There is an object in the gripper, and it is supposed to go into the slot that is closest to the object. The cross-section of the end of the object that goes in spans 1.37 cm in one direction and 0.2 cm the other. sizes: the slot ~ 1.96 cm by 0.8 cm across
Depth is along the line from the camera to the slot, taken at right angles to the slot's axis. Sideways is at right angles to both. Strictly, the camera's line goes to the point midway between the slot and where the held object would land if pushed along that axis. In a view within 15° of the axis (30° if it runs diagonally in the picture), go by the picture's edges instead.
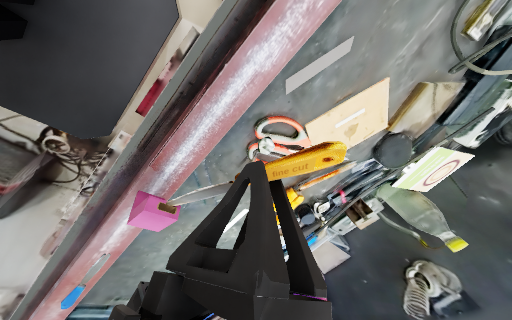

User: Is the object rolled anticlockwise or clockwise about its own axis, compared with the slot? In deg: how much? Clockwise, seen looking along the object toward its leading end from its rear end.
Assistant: Clockwise, 1°

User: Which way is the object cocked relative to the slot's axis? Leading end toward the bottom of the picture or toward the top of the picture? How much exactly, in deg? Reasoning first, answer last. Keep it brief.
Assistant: Leading end at [167, 204]
50 mm back along its center line: [195, 196]
If it were straight, that would be at [191, 186]
The difference has a component of 9.8 px toward the bottom of the picture
At about 1.03 px/mm, that's 9.8 / 1.03 = 9.5 mm
Its rear end leans asin(9.5 / 50) = 11° that way, so its leading end points toward the top of the picture
Final answer: Up, 11°

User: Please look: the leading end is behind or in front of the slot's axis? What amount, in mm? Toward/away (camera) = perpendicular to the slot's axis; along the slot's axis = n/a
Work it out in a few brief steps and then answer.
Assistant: Leading end at [167, 204], slot at [167, 208]
Gap along the axis ≈ 2.6 mm
Pushed straight in, it lands at [166, 205]
Its miss has a component of 1.4 px away from the viewer
Scale that way ≈ 0.87 px/mm
Offset = 1.4 / 0.87 = 1.6 mm
Final answer: Behind, 1.6 mm

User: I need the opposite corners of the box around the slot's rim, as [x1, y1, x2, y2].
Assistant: [157, 202, 176, 214]

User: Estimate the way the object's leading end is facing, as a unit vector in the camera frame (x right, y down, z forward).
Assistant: [-0.79, 0.29, 0.54]

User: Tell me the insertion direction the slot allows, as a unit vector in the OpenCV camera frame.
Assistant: [-0.72, 0.47, 0.52]

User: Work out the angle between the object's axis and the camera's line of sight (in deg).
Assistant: 29°

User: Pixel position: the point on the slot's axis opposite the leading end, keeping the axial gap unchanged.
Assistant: [168, 207]
